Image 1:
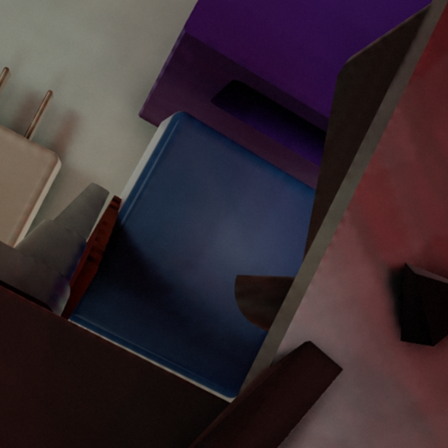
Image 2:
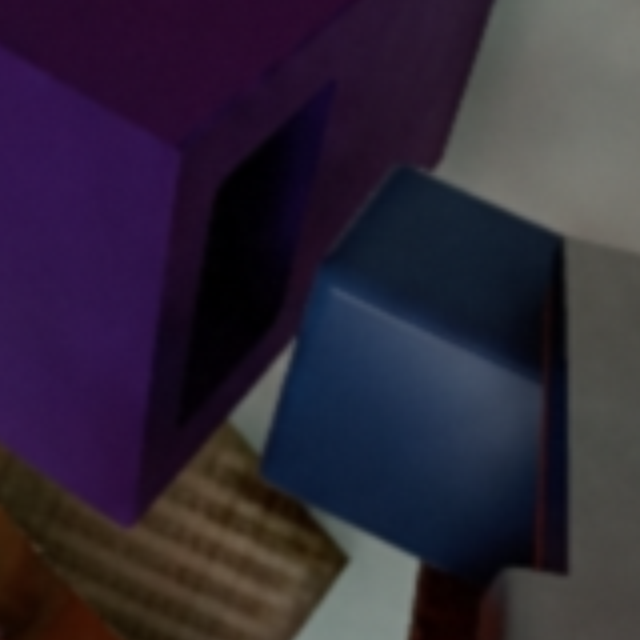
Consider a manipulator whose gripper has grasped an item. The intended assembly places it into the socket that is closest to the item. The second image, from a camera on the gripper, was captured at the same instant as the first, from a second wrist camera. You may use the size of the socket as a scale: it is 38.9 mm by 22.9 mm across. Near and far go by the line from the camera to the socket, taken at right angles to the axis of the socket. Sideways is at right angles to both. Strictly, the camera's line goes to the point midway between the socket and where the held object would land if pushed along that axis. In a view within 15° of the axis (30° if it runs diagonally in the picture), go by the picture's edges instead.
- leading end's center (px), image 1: (252, 154)
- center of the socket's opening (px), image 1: (304, 140)
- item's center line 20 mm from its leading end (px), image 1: (204, 241)
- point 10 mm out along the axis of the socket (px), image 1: (281, 184)
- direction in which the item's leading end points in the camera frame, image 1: [0.48, -0.87, 0.03]
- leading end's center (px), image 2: (313, 319)
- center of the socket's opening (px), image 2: (252, 263)
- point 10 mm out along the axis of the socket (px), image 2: (334, 308)
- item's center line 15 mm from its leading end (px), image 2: (436, 380)
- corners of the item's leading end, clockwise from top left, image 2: (387, 154), (318, 366), (245, 469), (306, 257)
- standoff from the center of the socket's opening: 7.0 mm
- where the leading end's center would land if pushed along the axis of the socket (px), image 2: (260, 290)
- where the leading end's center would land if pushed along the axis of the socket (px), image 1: (268, 124)
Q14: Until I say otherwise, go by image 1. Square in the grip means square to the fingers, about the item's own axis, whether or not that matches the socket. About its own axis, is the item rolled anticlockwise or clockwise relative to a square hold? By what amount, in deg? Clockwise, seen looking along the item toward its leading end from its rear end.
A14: 2° clockwise
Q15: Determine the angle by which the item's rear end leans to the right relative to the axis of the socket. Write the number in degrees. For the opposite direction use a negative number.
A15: -1
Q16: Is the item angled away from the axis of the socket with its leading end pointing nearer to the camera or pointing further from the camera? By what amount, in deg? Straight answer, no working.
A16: 3° nearer
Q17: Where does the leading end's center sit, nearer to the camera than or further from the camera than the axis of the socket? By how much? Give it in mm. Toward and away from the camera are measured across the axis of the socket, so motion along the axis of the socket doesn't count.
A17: 1.8 mm further
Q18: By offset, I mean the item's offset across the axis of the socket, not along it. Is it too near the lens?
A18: No
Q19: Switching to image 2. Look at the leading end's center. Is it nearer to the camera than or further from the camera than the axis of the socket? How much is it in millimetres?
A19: 7.9 mm further
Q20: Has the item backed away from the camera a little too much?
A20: Yes
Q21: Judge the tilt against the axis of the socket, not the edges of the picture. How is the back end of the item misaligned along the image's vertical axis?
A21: Tilted up
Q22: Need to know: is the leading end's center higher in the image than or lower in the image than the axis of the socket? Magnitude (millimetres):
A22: 2.1 mm lower
